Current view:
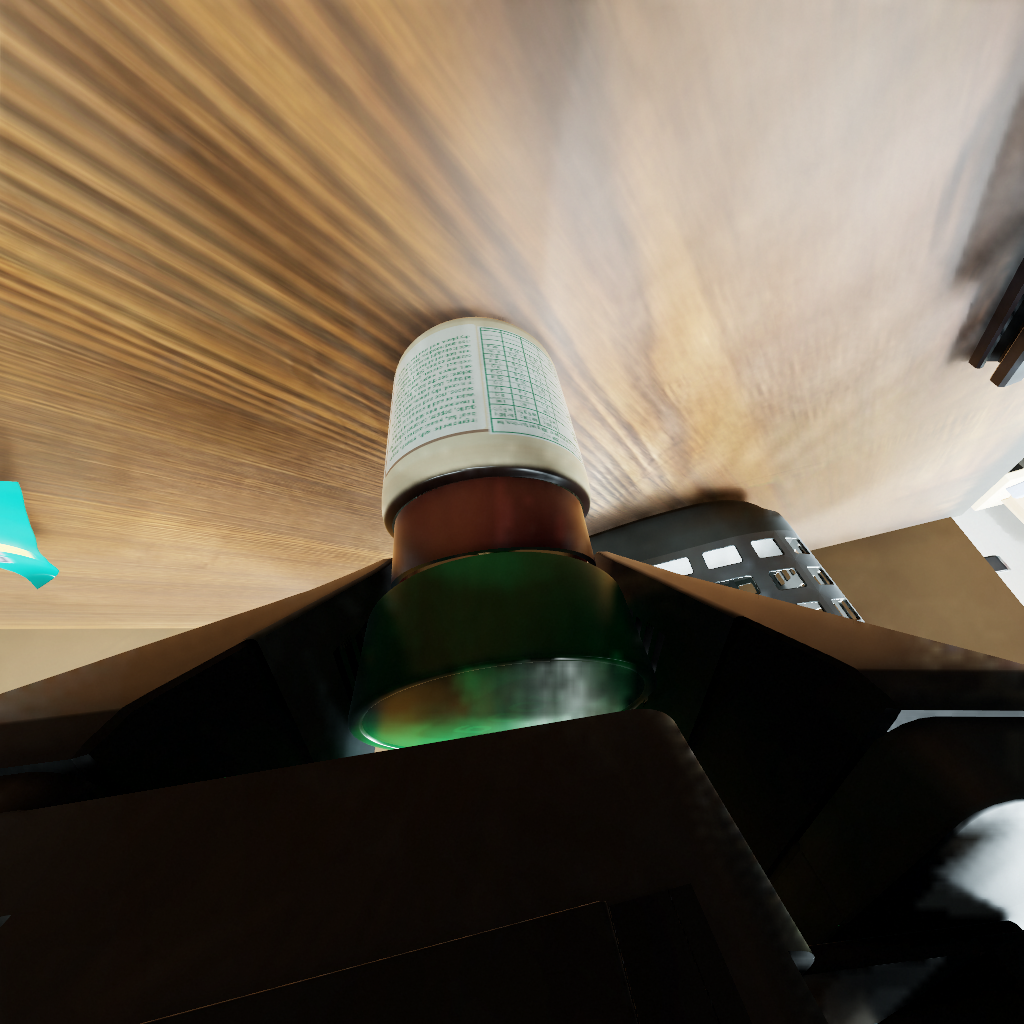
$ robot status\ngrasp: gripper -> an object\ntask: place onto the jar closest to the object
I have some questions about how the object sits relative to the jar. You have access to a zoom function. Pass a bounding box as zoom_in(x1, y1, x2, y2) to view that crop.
zoom_in(320, 430, 760, 870)
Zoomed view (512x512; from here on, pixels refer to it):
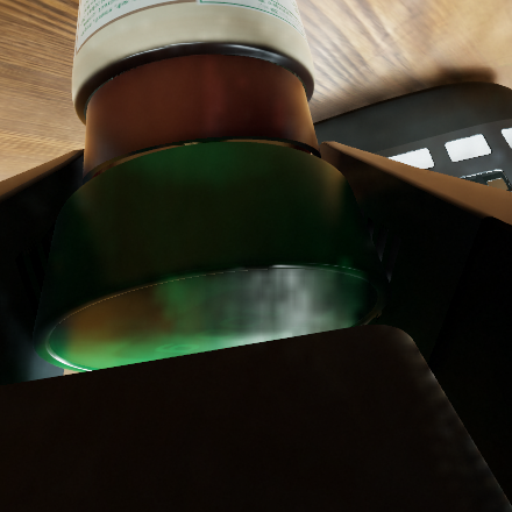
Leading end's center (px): [210, 233]
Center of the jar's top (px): [205, 179]
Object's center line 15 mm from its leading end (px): [217, 304]
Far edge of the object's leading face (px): [215, 285]
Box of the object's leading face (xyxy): [55, 141, 353, 288]
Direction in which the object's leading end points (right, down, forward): [-0.12, -0.68, 0.72]
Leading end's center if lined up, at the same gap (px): [211, 234]
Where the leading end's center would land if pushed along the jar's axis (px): [205, 177]
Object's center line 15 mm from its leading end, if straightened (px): [218, 307]
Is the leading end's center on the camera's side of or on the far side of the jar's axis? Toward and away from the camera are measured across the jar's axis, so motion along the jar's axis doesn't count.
Camera's side
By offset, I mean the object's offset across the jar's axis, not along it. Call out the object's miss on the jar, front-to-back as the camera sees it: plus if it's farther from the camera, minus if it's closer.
-2.5 mm
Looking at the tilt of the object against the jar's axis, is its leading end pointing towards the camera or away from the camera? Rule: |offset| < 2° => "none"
Away
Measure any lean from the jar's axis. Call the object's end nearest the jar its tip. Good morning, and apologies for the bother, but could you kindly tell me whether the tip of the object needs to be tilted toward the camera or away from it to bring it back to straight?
Toward
